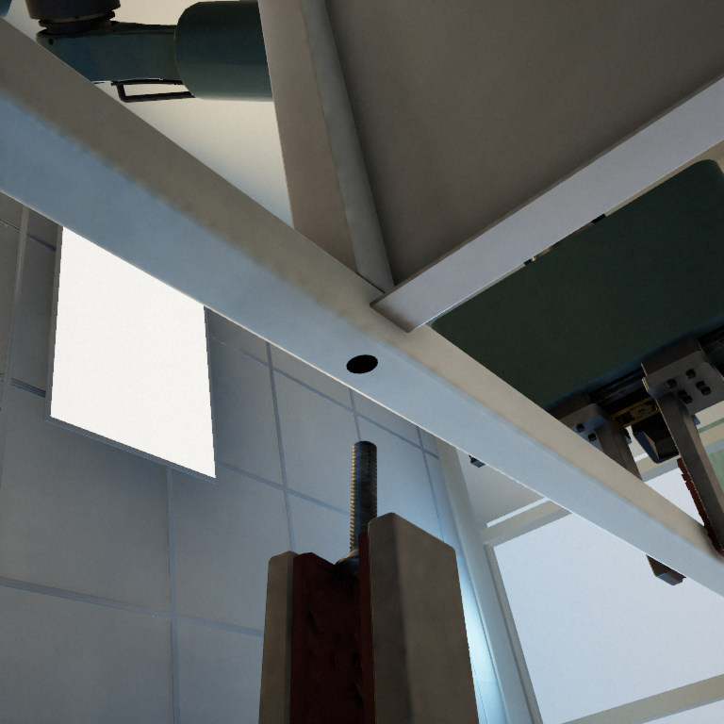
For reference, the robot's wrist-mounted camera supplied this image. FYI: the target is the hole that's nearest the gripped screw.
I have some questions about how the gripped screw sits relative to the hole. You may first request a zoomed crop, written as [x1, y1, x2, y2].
[160, 320, 460, 620]
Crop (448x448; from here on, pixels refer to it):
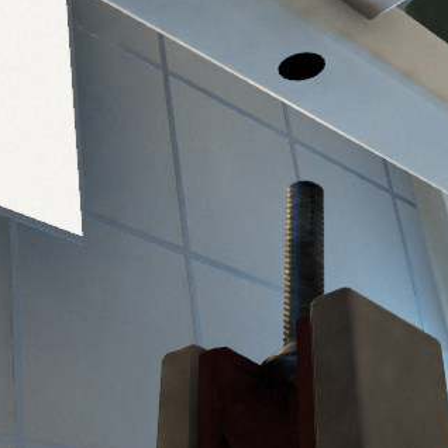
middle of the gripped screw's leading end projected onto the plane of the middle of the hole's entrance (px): [284, 77]
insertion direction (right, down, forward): [-0.16, -0.80, 0.58]
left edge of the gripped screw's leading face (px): [285, 189]
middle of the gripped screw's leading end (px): [304, 188]

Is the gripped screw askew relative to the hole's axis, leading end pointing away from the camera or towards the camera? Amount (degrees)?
5.4° away

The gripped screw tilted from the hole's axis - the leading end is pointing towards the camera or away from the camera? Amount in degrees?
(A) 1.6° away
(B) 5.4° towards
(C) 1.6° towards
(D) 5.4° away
D
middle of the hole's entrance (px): [301, 66]
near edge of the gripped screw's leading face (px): [302, 177]
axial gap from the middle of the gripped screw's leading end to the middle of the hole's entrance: 17.4 mm
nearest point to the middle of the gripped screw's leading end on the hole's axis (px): [323, 177]
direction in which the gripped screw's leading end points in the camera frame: [0.01, -0.76, 0.65]

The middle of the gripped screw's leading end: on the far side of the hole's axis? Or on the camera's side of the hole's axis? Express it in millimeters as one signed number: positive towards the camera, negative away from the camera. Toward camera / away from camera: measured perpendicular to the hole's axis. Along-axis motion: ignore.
-1.7

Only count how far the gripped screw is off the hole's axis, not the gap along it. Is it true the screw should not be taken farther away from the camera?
Yes
